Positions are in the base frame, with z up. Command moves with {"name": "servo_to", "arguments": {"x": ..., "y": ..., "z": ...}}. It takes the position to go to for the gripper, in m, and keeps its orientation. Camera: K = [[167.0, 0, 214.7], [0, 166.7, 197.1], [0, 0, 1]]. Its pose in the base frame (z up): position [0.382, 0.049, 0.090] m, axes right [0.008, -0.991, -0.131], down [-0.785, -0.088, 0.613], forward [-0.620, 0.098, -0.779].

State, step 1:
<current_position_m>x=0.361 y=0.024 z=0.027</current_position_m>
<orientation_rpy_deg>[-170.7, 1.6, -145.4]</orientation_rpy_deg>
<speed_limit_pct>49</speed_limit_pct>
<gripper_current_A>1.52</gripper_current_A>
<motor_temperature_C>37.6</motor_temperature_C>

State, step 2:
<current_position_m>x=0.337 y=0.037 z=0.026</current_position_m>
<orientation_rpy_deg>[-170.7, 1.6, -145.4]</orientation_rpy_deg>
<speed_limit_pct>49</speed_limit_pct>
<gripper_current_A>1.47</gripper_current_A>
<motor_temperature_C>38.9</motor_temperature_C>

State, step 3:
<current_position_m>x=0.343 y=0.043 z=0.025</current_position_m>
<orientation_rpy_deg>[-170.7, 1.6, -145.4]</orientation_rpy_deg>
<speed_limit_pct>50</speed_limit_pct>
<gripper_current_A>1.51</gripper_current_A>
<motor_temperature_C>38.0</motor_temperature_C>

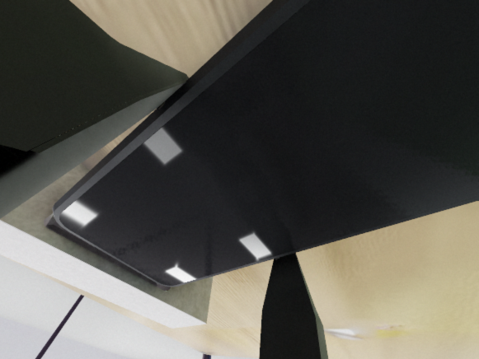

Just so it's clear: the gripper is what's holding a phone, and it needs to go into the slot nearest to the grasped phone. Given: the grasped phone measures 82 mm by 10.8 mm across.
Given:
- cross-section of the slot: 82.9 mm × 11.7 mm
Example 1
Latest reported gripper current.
1.51 A
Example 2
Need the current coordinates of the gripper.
x=0.343 y=0.043 z=0.025
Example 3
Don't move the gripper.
{"name": "servo_to", "arguments": {"x": 0.343, "y": 0.043, "z": 0.025}}
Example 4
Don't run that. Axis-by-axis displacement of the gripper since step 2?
x=0.006 y=0.006 z=-0.001
